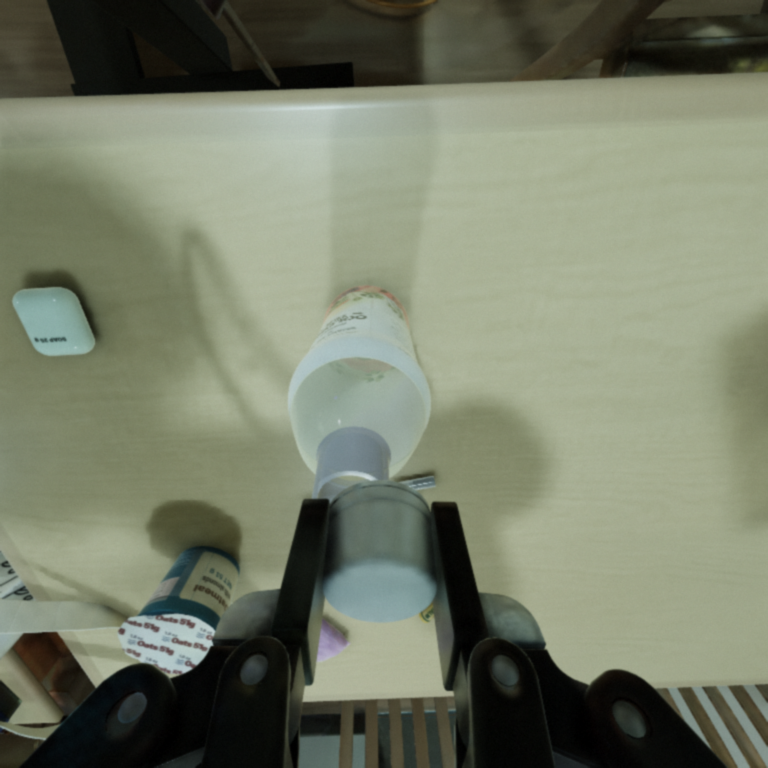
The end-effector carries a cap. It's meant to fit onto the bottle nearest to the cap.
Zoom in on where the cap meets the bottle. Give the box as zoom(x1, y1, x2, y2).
zoom(270, 410, 490, 630)
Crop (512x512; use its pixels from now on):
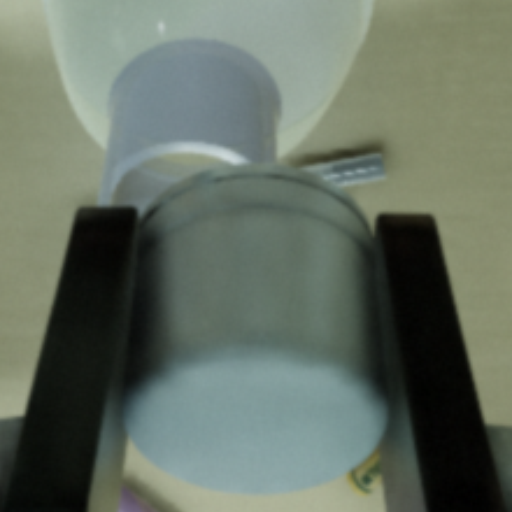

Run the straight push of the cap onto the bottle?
Not yet. Swing the cap's rear end 6 degrees to the near side, pivoting on its leading end. Move the cap 9 mm left and 1 mm to the near side. Then push it straight on.
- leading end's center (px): (252, 244)
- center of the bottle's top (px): (189, 215)
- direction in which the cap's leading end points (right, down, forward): [0.00, -0.52, 0.85]
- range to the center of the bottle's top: 11.9 cm
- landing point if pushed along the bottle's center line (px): (252, 224)
